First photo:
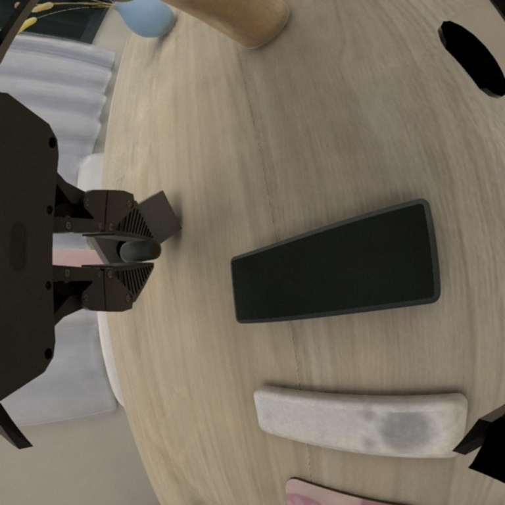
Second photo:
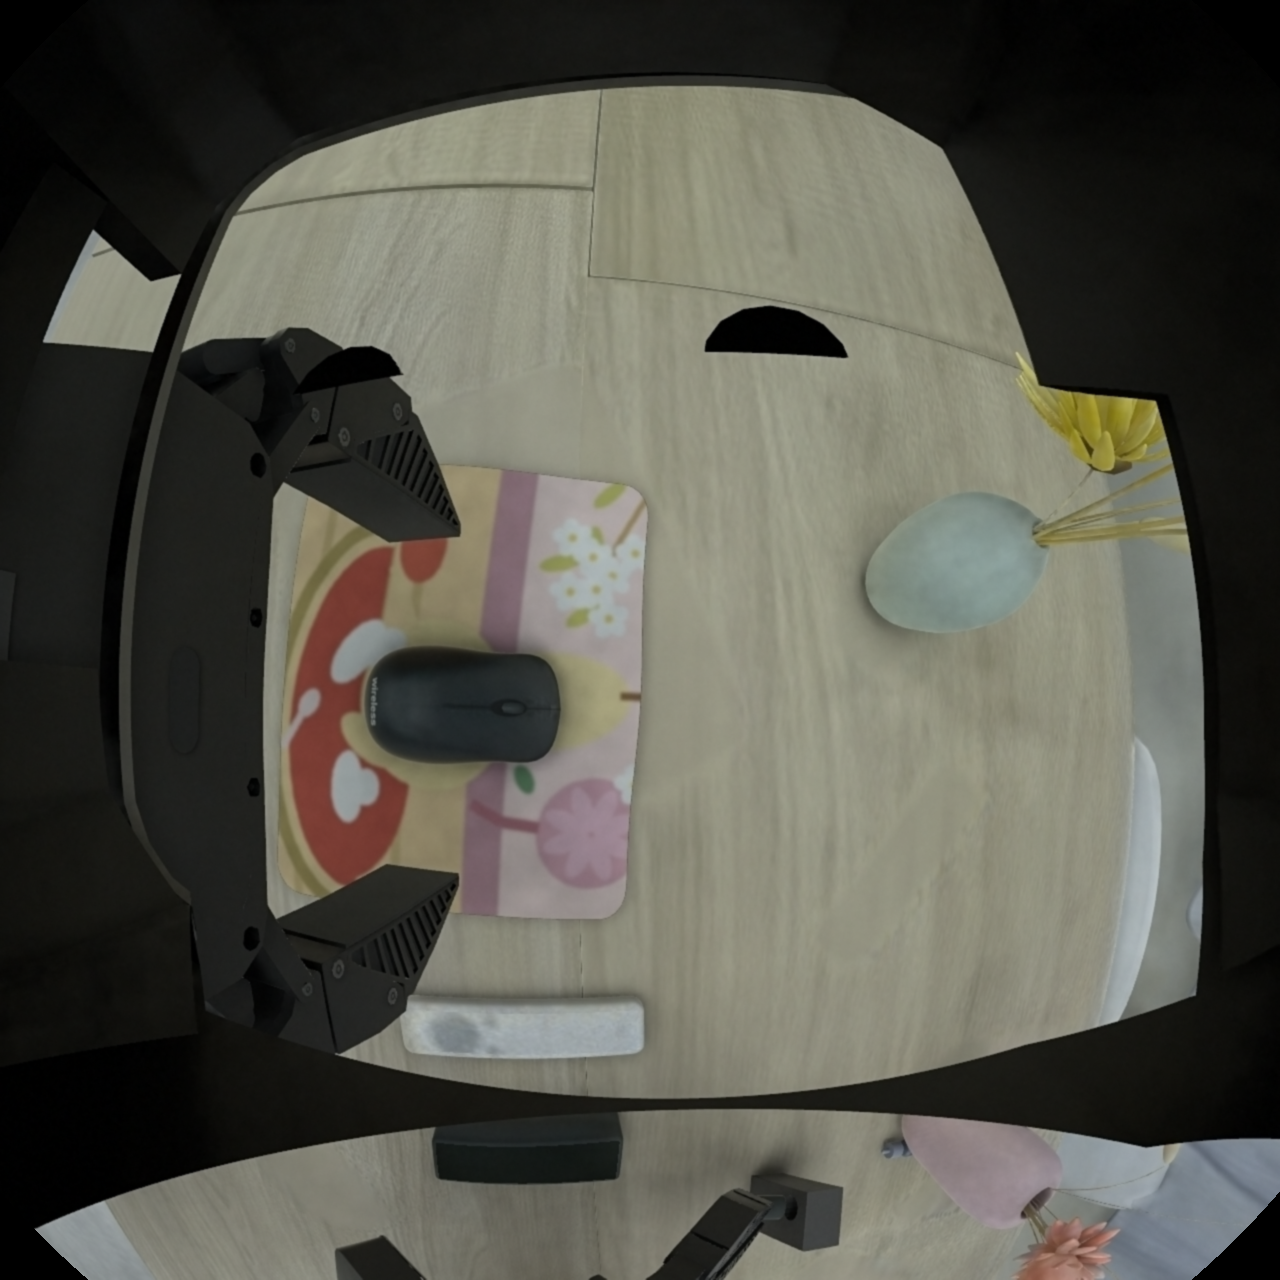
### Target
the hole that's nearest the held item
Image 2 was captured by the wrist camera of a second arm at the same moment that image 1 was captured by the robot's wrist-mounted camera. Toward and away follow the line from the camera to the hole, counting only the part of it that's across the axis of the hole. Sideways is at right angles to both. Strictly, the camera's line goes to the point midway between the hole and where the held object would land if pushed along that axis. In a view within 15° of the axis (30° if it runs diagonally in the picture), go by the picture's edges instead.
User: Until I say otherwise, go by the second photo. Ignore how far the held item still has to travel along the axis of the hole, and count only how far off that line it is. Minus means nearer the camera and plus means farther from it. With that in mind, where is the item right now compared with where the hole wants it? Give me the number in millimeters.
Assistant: -2 mm

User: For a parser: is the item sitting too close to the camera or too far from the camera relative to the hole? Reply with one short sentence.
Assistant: It is too close to the camera.

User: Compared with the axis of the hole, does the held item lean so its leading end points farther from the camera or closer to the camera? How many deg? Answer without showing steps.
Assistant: closer, 9°

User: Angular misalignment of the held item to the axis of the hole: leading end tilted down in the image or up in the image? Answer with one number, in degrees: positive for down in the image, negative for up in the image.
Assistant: 9

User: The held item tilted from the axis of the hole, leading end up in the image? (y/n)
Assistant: no

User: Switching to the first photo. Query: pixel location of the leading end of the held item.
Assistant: (127, 252)

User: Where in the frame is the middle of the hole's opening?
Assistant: (126, 249)

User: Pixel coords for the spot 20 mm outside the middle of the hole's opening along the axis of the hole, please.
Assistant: (133, 249)

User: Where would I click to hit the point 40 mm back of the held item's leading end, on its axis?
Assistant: (154, 252)

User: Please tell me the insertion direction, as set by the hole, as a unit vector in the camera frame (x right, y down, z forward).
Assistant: [-0.73, -0.01, 0.69]

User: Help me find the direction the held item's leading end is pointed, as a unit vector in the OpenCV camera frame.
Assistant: [-0.86, 0.00, 0.51]

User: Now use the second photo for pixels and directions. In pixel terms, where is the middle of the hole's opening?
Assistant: (790, 1207)

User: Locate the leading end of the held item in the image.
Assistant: (782, 1207)

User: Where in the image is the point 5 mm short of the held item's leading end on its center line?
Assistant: (774, 1206)

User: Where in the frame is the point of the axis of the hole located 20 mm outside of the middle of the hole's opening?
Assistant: (763, 1210)

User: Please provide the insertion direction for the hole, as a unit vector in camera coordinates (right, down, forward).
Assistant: [0.96, 0.24, 0.13]

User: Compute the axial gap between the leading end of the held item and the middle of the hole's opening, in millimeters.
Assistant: 7 mm

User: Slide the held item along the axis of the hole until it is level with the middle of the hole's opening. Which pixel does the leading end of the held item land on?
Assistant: (792, 1206)

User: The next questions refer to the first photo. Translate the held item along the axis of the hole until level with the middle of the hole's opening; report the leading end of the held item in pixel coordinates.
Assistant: (125, 252)
